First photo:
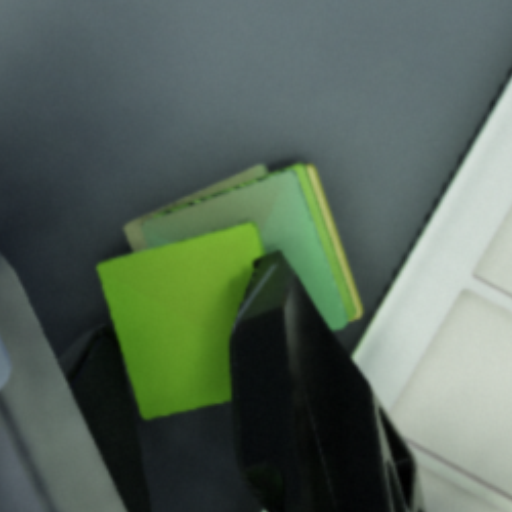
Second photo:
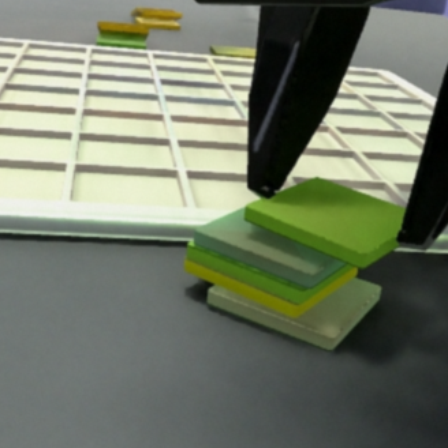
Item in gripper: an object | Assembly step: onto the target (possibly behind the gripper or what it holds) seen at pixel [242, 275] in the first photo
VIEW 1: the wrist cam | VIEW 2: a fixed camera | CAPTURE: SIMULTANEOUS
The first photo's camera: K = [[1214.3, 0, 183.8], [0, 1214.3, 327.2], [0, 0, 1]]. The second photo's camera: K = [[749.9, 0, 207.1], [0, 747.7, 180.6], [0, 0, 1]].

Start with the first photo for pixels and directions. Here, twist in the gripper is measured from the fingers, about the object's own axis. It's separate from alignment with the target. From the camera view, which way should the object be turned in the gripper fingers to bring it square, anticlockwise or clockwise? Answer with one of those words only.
anticlockwise

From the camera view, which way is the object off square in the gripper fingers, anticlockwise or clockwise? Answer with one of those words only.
clockwise

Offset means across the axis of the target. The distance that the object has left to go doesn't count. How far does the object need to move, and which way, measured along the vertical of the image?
7.1 mm toward the top

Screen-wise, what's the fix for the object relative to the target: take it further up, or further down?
Take it further up on the screen.

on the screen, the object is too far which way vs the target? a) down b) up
a

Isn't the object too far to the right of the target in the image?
No

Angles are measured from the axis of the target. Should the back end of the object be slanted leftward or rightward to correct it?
It should be slanted rightward.

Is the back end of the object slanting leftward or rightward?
It slants leftward.

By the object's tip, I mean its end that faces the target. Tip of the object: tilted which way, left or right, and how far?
2° to the right

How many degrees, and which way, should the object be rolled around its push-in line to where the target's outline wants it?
4° counterclockwise.

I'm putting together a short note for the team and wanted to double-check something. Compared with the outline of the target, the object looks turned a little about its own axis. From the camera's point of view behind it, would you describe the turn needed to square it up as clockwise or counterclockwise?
Counterclockwise

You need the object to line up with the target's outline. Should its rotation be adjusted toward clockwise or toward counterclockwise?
It should be adjusted toward counterclockwise.
